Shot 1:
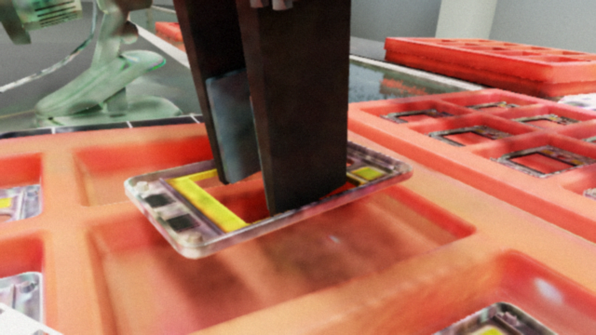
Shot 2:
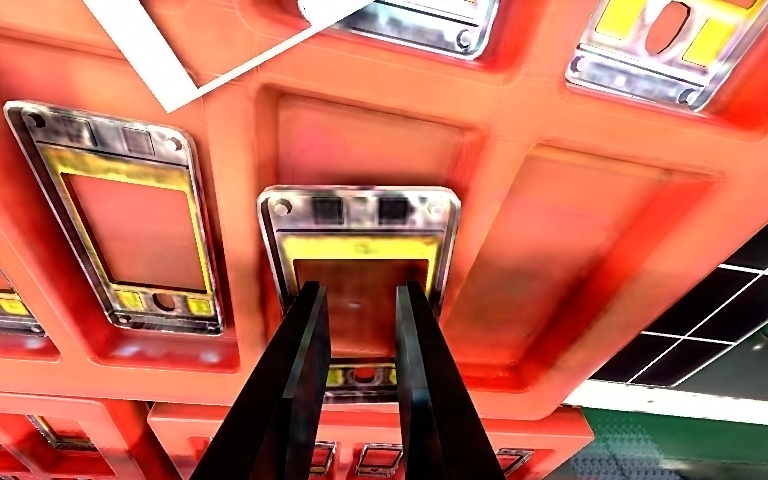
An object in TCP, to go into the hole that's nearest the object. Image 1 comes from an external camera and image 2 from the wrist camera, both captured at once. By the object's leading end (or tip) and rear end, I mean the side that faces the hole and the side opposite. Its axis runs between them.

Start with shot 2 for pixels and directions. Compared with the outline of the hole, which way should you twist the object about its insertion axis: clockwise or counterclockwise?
Twist it clockwise.

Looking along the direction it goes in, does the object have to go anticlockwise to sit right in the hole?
No

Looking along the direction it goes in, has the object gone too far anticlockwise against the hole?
Yes

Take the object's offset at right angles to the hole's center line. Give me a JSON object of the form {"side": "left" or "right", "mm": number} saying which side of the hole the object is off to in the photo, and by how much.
{"side": "right", "mm": 6.1}

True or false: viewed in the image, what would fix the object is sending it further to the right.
False

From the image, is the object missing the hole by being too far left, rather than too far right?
No
